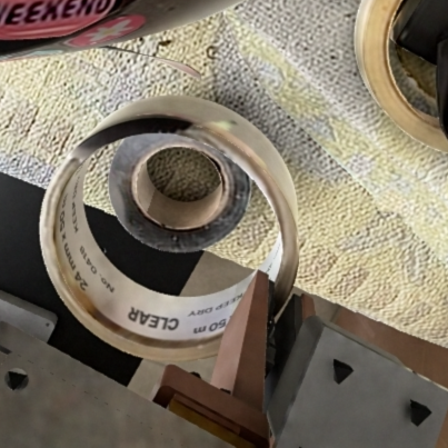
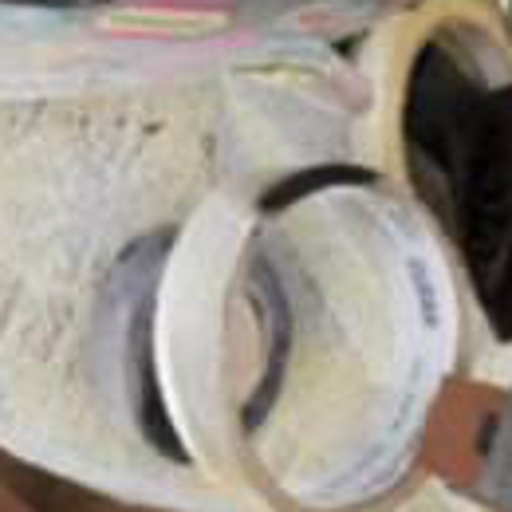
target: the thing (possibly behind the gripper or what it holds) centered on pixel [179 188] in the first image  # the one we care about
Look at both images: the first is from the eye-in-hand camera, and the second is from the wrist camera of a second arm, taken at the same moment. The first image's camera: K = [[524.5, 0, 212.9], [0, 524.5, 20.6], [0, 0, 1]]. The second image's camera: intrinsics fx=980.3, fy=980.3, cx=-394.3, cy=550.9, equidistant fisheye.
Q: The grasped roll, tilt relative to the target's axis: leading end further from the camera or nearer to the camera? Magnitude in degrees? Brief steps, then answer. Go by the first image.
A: Leading end at (180, 204)
20 mm back along its center line: (170, 230)
If it were straight, that would be at (175, 235)
The difference has a component of 4.2 px nearer to the camera
At about 2.34 px/mm, that's 4.2 / 2.34 = 1.8 mm
Its back end leans asin(1.8 / 20) = 5° that way, so its leading end points further from the camera
So: further, 5°
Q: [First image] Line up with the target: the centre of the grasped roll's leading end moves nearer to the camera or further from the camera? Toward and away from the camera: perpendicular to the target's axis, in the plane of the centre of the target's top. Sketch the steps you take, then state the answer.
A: The first image: leading end at (180, 204), target at (179, 188)
The second image: leading end at (293, 334), target at (213, 351)
Let g be the gap along the axis, d the offset away from the first image's camera, and s the offset to the right in the first image
s ≈ 2.0 mm
In the first image it looks 5.9 mm out along the axis: 0.54 g + 0.84 d - 0.01 s = 5.9
In the second image it looks -12.8 mm across the axis (down is positive): 0.99 d - 0.15 s = -12.8
Solving: g = 30.6 mm, d = -12.6 mm
So: further
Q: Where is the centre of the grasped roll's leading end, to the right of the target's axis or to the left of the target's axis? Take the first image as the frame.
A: right
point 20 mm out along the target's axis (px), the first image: (174, 213)
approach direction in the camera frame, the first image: [0.05, -0.24, 0.97]
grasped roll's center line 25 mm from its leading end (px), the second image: (352, 347)
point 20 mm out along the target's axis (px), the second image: (255, 368)
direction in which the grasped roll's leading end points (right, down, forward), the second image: [0.00, -0.31, 0.95]
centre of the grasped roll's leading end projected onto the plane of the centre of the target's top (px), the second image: (226, 311)
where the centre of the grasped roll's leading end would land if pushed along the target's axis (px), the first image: (187, 165)
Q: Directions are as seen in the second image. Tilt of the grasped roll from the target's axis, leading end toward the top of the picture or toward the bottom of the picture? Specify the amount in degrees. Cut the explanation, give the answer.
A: down, 4°
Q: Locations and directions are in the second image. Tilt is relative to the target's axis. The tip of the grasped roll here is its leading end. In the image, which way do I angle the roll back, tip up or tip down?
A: Tip up
